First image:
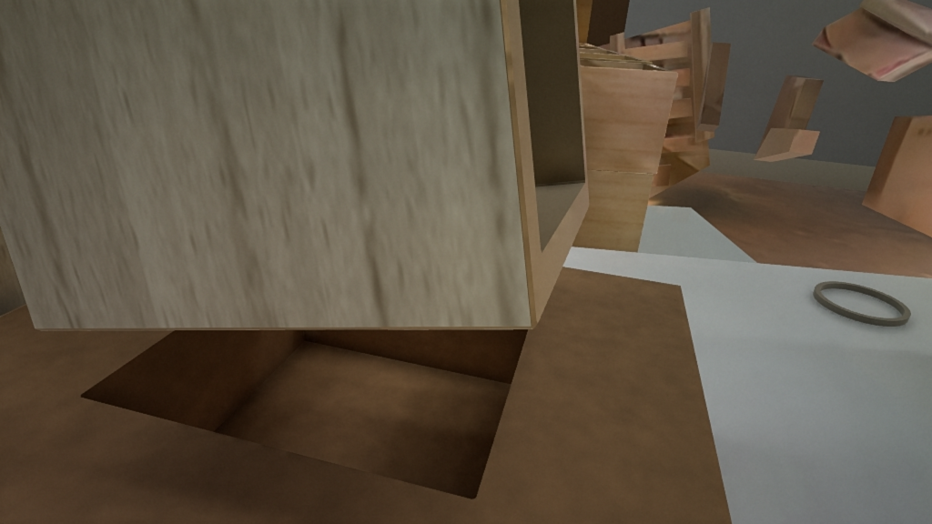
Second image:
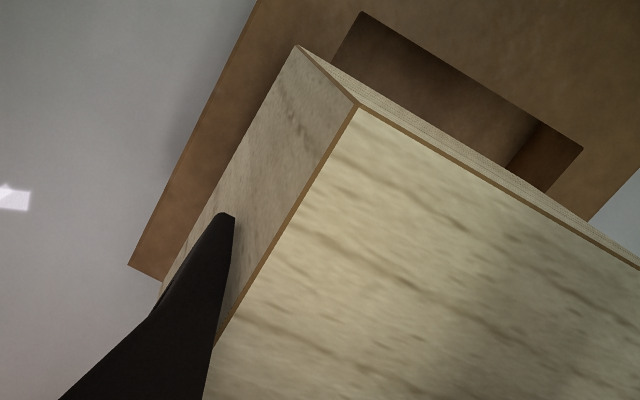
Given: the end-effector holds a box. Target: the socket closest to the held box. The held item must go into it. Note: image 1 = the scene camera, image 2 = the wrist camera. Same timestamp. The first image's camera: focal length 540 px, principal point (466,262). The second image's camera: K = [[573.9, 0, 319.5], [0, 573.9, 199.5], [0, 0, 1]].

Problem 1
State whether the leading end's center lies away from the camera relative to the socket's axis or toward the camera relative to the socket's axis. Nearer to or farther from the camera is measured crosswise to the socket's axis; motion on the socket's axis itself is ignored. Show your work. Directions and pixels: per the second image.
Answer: The second image: leading end at (345,234), socket at (401,185)
The first image: leading end at (373,255), socket at (356,331)
Let g be the gap along the axis, d the offset away from the second image's camera, and s the offset to the right in the second image
s ≈ -18.4 mm
In the second image it looks 13.5 mm out along the axis: 0.44 g + 0.89 d + 0.09 s = 13.5
In the first image it looks 15.7 mm out along the axis: 0.85 g + 0.05 d + 0.53 s = 15.7
Solving: g = 29.8 mm, d = 2.3 mm
Answer: Away

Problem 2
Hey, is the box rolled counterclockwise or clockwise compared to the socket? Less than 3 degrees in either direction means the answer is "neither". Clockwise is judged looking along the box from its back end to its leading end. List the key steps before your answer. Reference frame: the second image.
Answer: Across its leading end, its midline runs from (278,338) to (419,117)
Matched to the socket, that would run from (281,340) to (416,115)
So it's rolled about 1° clockwise
Answer: neither

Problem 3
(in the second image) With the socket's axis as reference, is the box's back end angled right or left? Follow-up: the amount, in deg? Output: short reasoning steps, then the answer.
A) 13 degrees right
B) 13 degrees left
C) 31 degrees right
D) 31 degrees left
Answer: Leading end at (345,234)
50 mm back along its center line: (384,322)
If it were straight, that would be at (334,345)
The difference has a component of 49.7 px right
At about 4.35 px/mm, that's 49.7 / 4.35 = 11.4 mm
Its back end leans asin(11.4 / 50) = 13° that way, so its leading end points left
Answer: A

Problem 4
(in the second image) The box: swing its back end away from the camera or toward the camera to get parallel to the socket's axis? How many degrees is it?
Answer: Away, 7 degrees
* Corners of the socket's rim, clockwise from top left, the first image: (78,396), (297,246), (541,287), (475,500)
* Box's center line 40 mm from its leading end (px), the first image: (340,57)
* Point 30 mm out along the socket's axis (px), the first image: (353,224)
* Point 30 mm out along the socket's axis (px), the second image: (405,228)
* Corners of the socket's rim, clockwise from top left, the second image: (360,9), (584,148), (433,320), (239,218)
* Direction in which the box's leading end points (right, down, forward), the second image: [-0.14, -0.35, 0.93]
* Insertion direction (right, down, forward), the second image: [0.09, -0.46, 0.88]
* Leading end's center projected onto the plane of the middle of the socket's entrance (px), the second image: (349,190)
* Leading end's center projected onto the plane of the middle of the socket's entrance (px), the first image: (375,371)

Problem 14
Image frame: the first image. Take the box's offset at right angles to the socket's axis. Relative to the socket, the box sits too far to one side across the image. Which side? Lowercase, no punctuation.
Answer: right

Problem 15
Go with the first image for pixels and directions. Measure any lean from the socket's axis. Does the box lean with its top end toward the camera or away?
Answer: away
